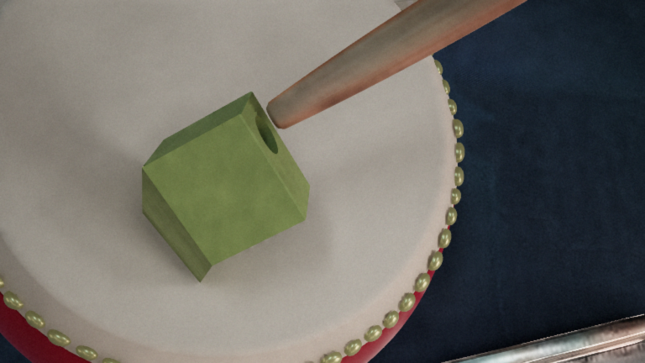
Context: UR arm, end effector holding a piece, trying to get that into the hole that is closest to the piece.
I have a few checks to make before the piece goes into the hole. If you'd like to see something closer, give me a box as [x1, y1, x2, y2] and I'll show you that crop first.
[170, 20, 370, 220]
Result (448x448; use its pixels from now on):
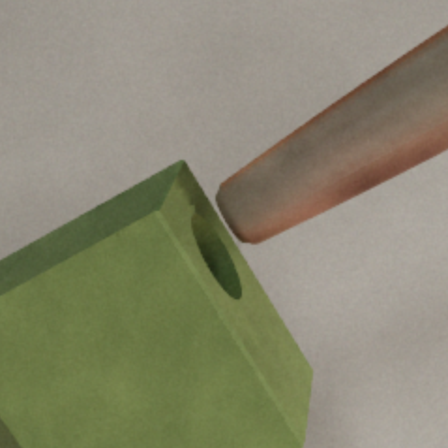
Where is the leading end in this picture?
(229, 219)
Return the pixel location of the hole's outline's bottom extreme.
(239, 299)
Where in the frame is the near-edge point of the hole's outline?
(205, 263)
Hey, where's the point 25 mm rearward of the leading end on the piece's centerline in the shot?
(393, 121)
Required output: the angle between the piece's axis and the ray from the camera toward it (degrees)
79.7°
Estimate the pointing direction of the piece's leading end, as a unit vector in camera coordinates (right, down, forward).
[-0.86, 0.49, 0.16]
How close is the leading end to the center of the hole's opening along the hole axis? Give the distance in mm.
3.1 mm
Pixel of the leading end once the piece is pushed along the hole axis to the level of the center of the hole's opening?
(210, 230)
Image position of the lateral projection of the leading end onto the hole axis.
(237, 245)
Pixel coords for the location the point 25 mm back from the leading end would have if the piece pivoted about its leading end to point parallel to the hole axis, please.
(396, 129)
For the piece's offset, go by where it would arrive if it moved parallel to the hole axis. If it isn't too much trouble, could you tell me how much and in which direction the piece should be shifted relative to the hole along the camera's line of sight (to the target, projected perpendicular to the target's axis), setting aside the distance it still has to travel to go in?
3.3 mm toward the camera
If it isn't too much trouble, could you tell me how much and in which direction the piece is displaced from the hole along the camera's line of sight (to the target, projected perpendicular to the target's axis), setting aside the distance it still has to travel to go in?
3.3 mm away from the camera
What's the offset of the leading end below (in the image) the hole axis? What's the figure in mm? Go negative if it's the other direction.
-3.5
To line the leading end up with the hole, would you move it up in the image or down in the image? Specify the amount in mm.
Down, 3.5 mm
